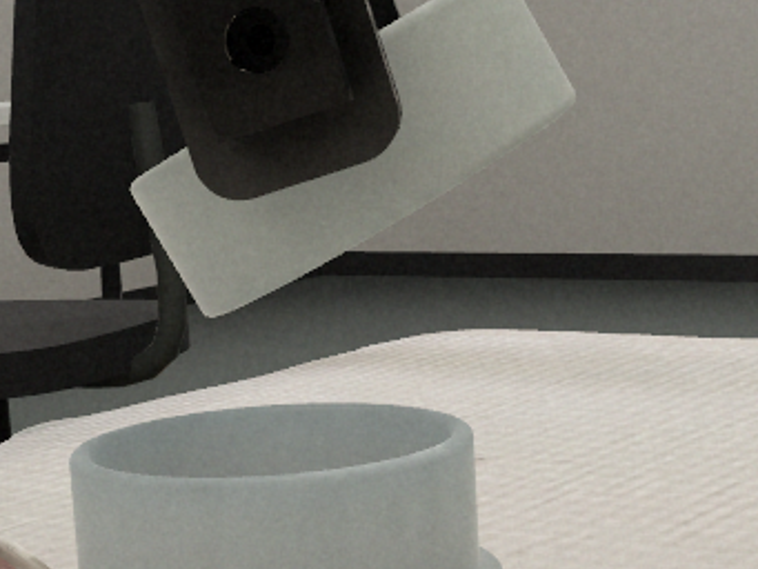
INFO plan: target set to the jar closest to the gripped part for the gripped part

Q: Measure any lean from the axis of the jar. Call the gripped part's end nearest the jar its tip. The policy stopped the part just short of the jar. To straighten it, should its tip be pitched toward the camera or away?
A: Its tip should be pitched away from the camera.

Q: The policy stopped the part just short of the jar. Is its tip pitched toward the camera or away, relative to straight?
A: Its tip is pitched toward the camera.

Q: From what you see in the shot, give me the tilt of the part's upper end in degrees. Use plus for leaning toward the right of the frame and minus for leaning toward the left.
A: -27°

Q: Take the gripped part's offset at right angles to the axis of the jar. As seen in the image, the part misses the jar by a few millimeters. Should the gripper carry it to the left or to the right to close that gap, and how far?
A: To the left, 15.3 mm

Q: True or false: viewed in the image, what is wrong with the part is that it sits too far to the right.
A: True

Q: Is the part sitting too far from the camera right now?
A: Yes

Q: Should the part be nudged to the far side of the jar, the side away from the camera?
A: No

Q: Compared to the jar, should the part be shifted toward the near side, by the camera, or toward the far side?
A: Toward the near side, 17.7 mm.
